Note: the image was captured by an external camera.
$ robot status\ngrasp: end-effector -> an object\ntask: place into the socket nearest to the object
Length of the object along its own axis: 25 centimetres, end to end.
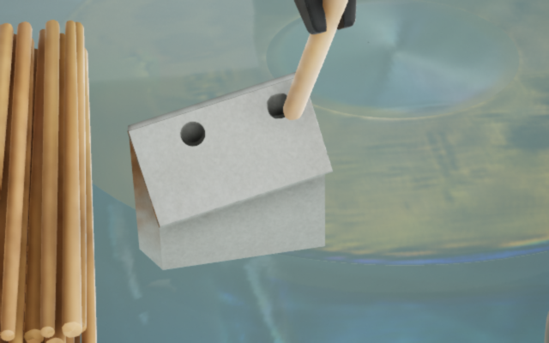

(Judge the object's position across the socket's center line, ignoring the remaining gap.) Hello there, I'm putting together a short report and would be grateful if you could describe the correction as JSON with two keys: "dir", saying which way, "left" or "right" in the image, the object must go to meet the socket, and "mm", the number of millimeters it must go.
{"dir": "left", "mm": 3.2}
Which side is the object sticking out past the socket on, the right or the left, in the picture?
right
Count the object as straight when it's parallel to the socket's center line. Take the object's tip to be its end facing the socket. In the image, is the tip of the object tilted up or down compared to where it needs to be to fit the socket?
down
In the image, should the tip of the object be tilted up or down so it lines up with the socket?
up
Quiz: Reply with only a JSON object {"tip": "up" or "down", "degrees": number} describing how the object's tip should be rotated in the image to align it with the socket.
{"tip": "up", "degrees": 17}
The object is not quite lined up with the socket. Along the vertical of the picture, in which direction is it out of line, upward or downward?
Downward
